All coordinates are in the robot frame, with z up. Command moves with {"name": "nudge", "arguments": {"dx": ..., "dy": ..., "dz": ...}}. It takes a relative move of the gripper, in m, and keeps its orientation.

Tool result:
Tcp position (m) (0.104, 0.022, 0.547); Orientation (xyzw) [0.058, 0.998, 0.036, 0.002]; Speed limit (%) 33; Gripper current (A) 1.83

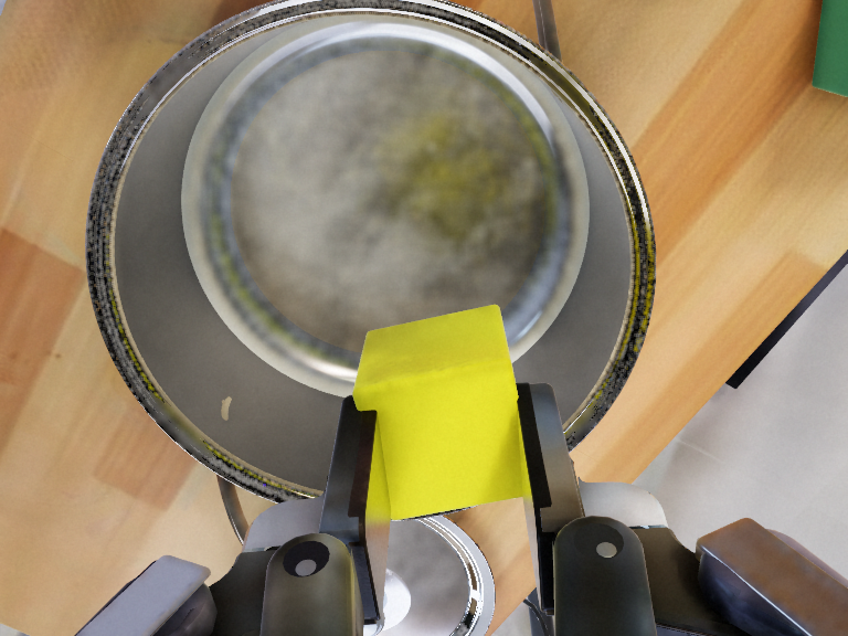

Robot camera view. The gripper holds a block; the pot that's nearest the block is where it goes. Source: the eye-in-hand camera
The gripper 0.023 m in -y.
{"name": "nudge", "arguments": {"dx": 0.000, "dy": -0.023, "dz": 0.000}}
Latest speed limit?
33%
